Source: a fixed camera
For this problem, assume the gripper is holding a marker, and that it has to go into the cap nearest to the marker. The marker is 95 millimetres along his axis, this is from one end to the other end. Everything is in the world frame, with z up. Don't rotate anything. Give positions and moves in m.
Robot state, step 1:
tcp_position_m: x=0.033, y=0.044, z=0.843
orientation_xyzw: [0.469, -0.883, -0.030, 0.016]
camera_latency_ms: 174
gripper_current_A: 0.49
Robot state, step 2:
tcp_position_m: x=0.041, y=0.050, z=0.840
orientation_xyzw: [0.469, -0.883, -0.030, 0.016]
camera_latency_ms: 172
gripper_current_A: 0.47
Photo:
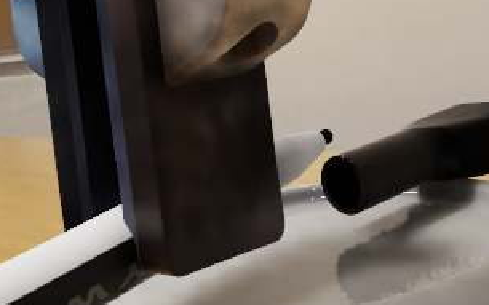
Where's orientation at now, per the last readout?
[0.469, -0.883, -0.030, 0.016]
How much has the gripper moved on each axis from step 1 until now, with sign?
x=0.008, y=0.006, z=-0.003
